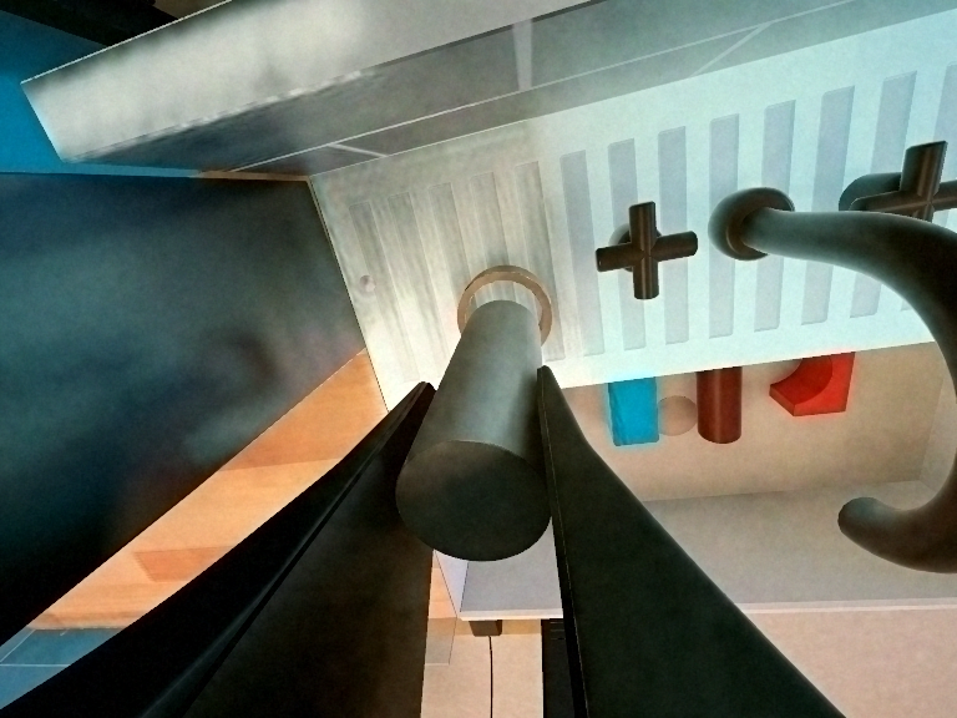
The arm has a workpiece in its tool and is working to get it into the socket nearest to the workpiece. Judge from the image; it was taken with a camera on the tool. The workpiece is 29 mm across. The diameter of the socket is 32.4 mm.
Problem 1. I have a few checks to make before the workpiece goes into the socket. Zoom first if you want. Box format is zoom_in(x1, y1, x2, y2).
zoom_in(360, 210, 700, 550)
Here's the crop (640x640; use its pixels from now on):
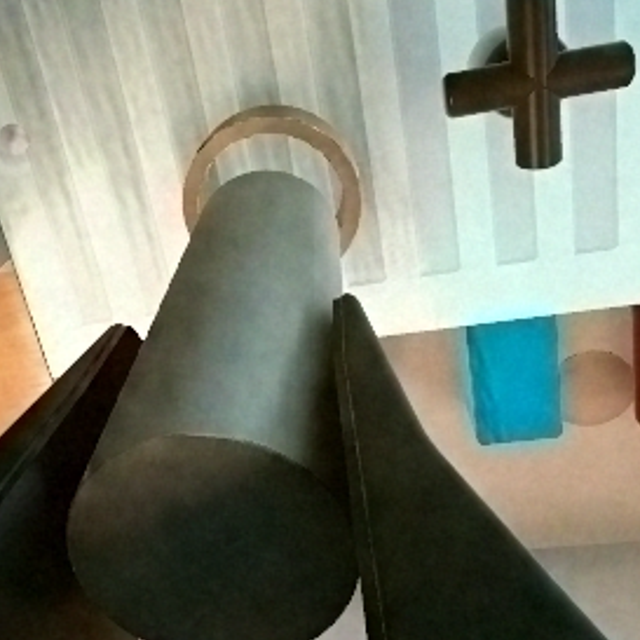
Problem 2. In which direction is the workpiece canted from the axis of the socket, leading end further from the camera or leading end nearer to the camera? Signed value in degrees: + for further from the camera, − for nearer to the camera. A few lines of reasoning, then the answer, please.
Leading end at (267, 238)
50 mm back along its center line: (245, 360)
If it were straight, that would be at (246, 356)
The difference has a component of 4.1 px further from the camera
At about 6.07 px/mm, that's 4.1 / 6.07 = 0.7 mm
Its tail end leans asin(0.7 / 50) = 1° that way, so its leading end points nearer to the camera
Answer: -1
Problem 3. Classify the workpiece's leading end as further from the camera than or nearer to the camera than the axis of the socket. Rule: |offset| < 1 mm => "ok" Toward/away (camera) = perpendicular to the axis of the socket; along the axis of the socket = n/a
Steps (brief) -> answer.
Leading end at (267, 238), socket at (270, 207)
Gap along the axis ≈ 16.7 mm
Pushed straight in, it lands at (272, 213)
Its miss has a component of 6.0 px further from the camera
Scale that way ≈ 4.25 px/mm
Offset = 6.0 / 4.25 = 1.4 mm
Answer: further
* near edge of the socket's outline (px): (284, 135)
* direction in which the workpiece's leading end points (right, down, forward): [0.12, -0.40, 0.91]
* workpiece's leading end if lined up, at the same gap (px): (265, 231)
